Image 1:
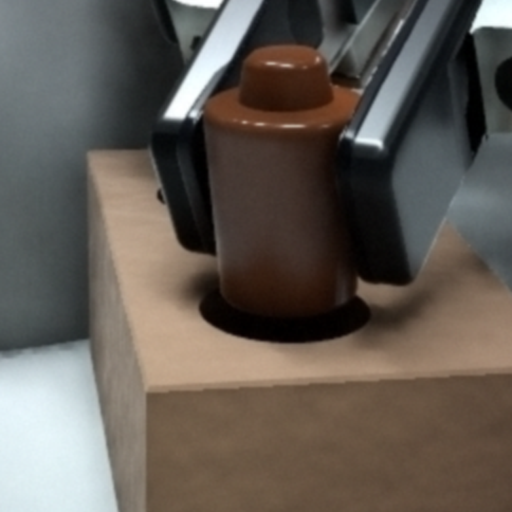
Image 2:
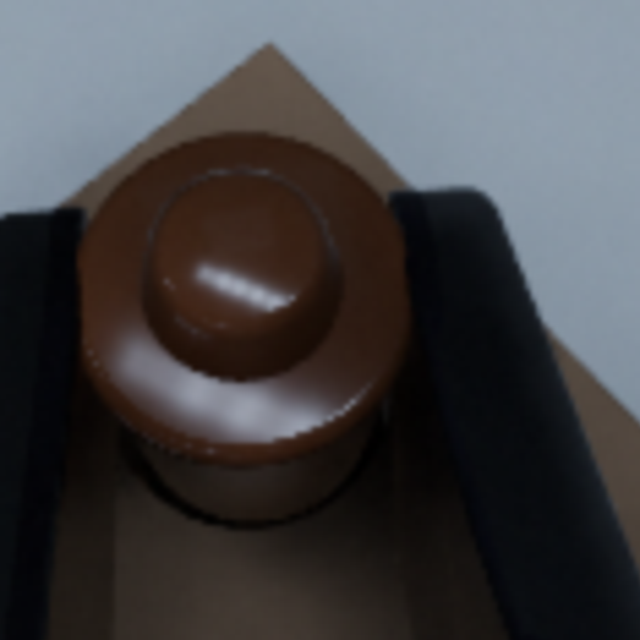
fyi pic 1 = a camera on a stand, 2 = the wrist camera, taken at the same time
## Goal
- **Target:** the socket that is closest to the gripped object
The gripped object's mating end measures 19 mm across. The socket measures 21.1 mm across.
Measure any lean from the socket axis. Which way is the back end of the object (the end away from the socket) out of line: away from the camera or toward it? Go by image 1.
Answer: Toward it
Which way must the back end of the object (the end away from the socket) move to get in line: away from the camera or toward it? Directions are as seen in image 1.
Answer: Away from the camera
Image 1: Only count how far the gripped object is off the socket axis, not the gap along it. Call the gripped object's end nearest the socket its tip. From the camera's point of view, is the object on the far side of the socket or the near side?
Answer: The far side
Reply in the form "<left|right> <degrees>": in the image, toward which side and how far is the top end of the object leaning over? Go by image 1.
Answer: left 2.7
